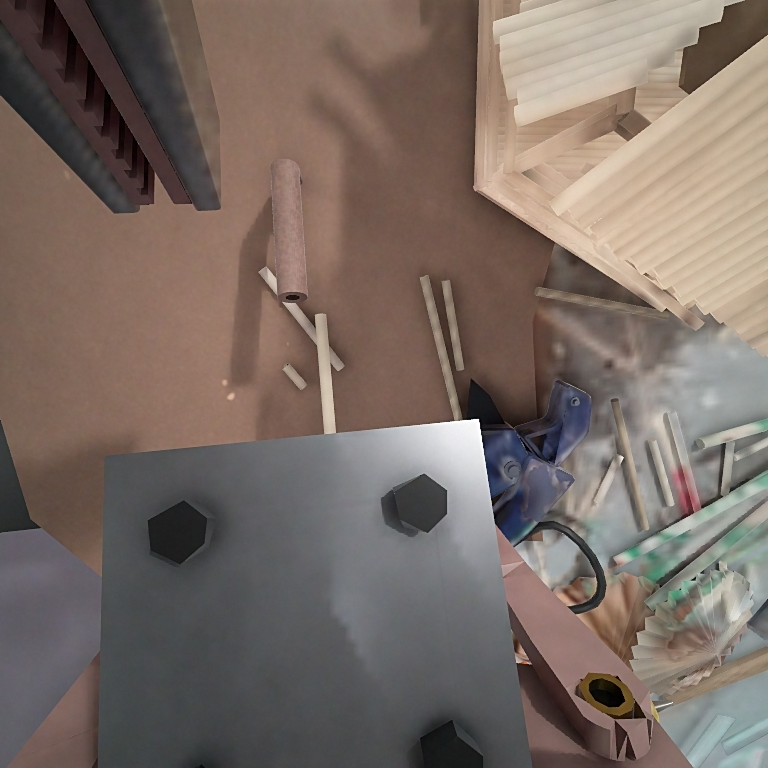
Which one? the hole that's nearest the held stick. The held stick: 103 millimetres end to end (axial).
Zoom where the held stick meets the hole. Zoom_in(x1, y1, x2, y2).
zoom_in(230, 290, 370, 430)
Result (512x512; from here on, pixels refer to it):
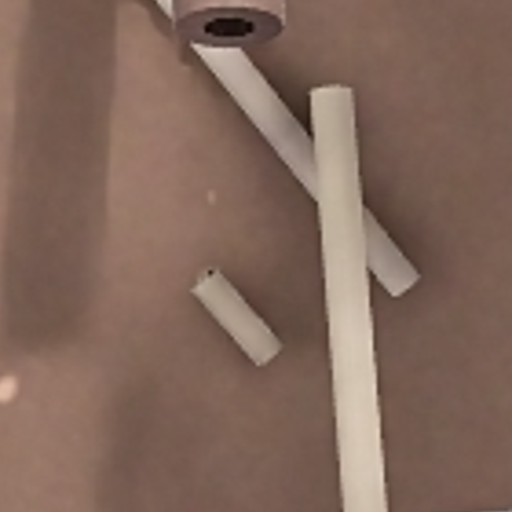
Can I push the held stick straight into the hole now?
No. Tilt the held stick's back end 4 degrees towards the camera, pivoting on its leading end. Shift the held stick 9.8 mm left and 2.9 mm towards the camera. Then push it straight in.
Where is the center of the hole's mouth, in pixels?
(229,27)
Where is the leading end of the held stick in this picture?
(331,92)
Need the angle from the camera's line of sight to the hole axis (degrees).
68
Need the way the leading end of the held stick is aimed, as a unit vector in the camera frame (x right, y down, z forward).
[-0.09, -0.99, 0.11]
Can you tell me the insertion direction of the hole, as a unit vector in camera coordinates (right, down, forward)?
[-0.10, -0.98, 0.19]
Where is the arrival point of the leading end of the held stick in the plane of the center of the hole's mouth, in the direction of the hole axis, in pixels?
(327,35)
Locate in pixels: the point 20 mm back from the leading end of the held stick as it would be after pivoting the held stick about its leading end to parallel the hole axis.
(344,280)
